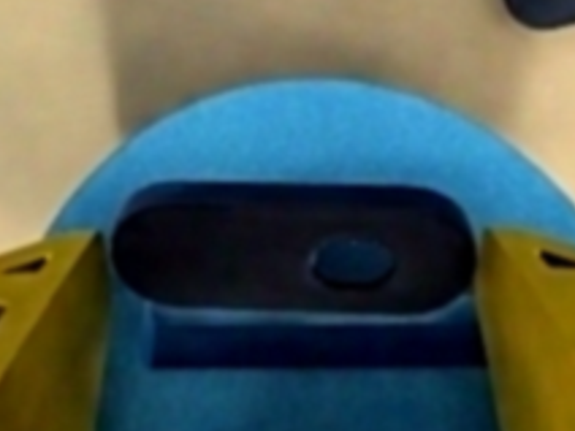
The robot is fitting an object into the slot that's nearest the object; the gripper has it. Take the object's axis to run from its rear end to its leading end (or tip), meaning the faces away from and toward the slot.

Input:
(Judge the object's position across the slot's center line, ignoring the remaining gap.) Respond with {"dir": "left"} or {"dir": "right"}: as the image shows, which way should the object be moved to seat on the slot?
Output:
{"dir": "right"}
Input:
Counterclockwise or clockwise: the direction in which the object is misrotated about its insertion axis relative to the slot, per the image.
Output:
clockwise
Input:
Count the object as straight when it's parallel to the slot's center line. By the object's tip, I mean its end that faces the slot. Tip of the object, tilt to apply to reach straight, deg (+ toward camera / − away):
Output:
-21°
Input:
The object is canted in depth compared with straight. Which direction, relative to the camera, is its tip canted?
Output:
Toward the camera
